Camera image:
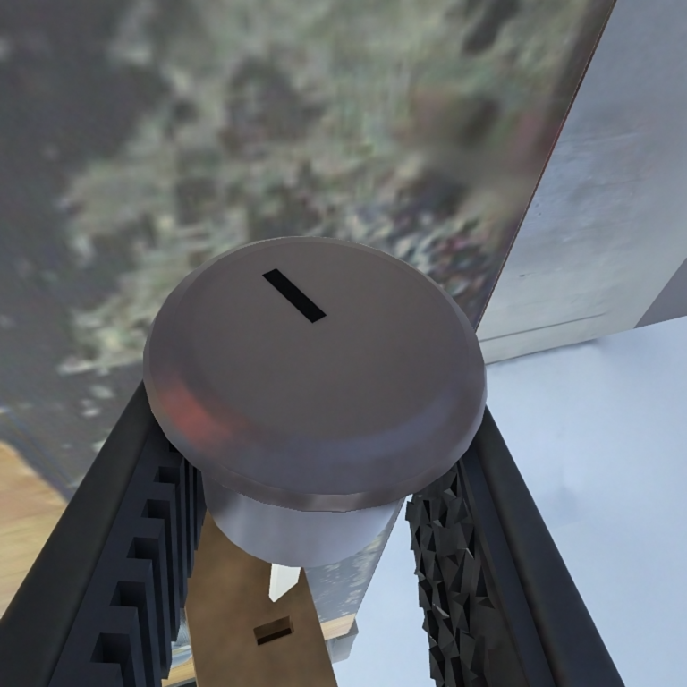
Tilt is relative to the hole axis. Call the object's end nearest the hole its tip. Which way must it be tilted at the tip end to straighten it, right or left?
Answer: right
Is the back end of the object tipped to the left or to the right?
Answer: right
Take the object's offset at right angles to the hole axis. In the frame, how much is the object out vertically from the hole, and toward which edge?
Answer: 8.2 mm, toward the top edge
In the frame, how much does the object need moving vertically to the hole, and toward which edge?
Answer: 8.2 mm, toward the bottom edge
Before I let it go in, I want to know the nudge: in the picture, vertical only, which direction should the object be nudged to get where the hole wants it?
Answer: Down
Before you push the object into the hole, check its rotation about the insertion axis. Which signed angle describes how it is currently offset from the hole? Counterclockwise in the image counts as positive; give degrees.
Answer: +21.9°
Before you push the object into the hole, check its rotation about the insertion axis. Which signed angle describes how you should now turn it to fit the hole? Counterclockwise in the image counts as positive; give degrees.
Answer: -21.9°
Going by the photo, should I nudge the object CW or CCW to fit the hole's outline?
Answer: Nudge it 21.9° CW.
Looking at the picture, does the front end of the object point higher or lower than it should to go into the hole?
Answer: lower
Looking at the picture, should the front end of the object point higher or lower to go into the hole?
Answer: higher
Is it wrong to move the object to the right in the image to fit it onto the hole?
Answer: Yes
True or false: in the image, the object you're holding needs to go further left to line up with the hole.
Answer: True
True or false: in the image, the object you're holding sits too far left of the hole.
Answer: False
